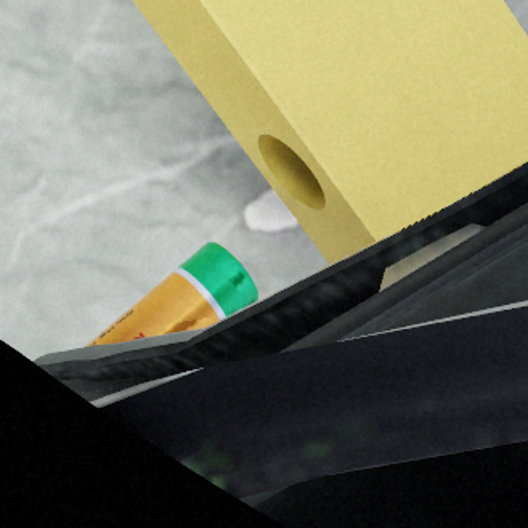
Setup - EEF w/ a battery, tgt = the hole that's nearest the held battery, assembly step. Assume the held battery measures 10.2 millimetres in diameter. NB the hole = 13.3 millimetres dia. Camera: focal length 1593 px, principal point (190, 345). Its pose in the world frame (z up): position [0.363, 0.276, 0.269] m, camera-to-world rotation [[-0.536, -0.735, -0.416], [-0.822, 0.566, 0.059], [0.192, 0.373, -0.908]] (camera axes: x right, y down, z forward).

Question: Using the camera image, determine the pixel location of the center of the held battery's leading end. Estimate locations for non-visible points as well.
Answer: (240, 264)
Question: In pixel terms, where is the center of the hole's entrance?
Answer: (291, 172)
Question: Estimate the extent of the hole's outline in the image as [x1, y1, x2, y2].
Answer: [257, 134, 325, 209]
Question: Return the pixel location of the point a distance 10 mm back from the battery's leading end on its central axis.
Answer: (183, 313)
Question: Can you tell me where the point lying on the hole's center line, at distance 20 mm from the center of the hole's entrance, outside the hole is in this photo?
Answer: (185, 265)
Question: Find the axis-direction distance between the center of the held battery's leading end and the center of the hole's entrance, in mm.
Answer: 16.3
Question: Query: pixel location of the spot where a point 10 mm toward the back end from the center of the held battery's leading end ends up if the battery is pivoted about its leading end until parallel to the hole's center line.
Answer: (184, 314)
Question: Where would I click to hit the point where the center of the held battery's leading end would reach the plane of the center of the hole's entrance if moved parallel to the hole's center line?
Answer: (329, 185)
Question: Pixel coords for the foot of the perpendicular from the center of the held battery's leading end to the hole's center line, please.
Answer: (205, 248)
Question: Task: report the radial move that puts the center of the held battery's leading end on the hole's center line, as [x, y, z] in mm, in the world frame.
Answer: [1.2, 2.7, -8.8]
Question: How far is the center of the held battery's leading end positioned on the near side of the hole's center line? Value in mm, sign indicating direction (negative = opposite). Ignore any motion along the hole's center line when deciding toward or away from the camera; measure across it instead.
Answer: 8.0
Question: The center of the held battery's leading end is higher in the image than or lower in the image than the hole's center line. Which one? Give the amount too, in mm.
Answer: 4.7 mm lower
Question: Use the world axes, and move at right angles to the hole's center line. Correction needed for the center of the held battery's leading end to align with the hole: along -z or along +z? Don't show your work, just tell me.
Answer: -z
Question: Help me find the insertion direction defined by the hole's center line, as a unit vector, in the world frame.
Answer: [0.00, -0.96, -0.30]
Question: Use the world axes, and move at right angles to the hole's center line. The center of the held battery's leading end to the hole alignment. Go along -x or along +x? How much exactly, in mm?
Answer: 1.2 mm +x
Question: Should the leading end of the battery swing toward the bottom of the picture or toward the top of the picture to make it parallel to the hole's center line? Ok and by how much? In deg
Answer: 0.8° up
